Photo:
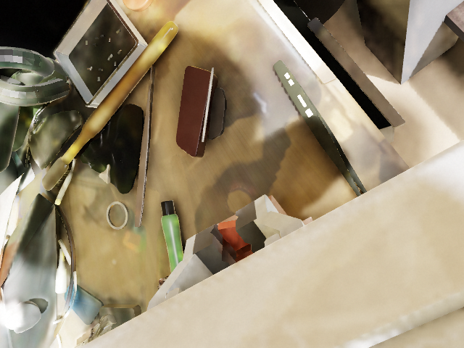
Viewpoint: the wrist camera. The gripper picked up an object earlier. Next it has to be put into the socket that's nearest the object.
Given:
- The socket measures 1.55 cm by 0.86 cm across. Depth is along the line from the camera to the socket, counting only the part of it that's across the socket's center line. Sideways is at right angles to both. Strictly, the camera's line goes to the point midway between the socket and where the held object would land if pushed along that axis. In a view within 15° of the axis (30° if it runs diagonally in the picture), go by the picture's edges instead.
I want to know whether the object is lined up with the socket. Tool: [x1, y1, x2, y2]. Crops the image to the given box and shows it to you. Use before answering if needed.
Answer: [200, 200, 300, 300]
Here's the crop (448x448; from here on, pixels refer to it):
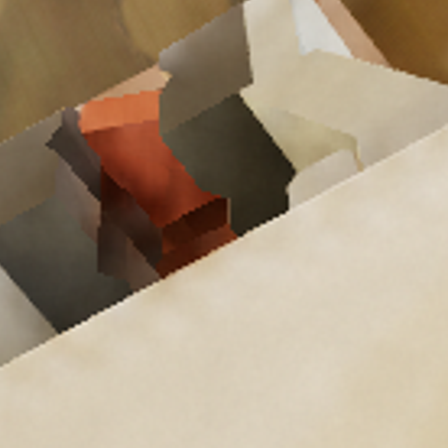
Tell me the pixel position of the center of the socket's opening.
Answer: (208, 205)
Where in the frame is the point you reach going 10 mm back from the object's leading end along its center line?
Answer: (146, 124)
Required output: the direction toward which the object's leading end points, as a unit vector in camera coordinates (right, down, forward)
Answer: [0.60, 0.72, 0.35]
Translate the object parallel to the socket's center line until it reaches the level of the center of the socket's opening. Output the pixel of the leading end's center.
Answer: (225, 212)
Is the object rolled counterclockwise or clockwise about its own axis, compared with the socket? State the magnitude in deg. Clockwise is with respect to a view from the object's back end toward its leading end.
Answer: counterclockwise, 3°
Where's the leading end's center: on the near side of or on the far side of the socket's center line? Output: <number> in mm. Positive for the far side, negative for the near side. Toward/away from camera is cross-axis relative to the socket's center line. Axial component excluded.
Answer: -3
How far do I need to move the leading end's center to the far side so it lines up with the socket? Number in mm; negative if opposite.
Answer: +3
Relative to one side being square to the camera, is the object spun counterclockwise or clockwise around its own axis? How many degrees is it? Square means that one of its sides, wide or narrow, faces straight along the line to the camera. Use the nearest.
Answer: clockwise, 28°
